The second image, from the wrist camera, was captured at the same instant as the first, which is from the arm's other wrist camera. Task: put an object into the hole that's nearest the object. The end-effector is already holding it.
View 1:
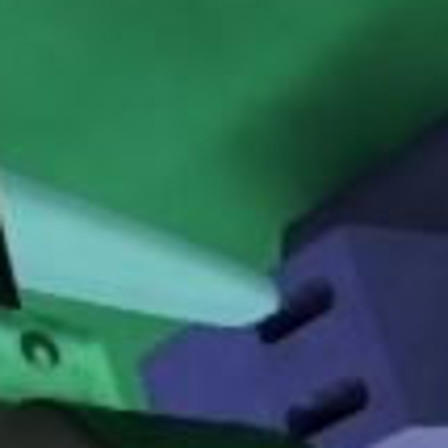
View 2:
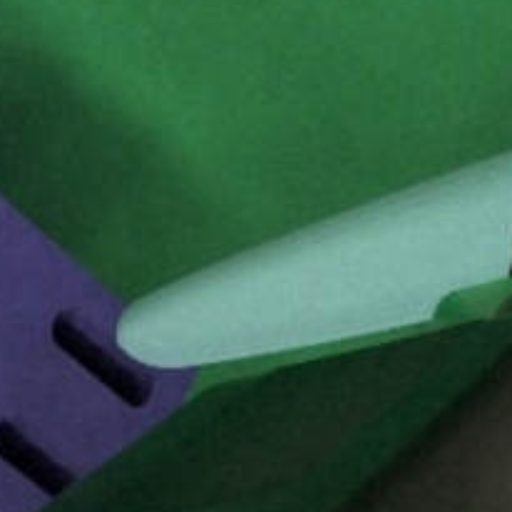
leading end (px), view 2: (124,343)
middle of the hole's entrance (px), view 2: (103,357)
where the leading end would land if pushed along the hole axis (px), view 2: (102,350)
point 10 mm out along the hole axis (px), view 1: (241,308)
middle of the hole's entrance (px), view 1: (293,311)
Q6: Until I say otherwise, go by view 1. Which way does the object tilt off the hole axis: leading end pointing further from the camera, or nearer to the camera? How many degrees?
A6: 3 degrees further
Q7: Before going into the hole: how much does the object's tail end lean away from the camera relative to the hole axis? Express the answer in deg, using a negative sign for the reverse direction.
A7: -3
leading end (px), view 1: (269,308)
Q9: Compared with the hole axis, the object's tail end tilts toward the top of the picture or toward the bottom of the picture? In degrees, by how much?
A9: 9 degrees up
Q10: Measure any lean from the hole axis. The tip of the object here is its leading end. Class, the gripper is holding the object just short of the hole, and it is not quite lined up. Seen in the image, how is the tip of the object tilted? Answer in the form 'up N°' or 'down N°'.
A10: down 9°
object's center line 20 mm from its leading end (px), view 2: (268,300)
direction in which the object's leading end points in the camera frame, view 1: [0.78, 0.21, 0.59]
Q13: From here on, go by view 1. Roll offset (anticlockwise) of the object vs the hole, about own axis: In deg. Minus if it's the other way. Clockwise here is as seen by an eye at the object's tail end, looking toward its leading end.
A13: 3
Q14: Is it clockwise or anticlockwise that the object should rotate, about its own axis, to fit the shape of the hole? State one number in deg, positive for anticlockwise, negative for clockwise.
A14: -3
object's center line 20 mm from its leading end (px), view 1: (165,276)
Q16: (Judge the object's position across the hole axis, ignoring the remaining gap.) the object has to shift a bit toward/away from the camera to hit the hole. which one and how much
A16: toward, 0.7 mm
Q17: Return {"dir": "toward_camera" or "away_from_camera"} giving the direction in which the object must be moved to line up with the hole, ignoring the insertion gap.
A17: {"dir": "toward_camera"}
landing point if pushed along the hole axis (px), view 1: (290,309)
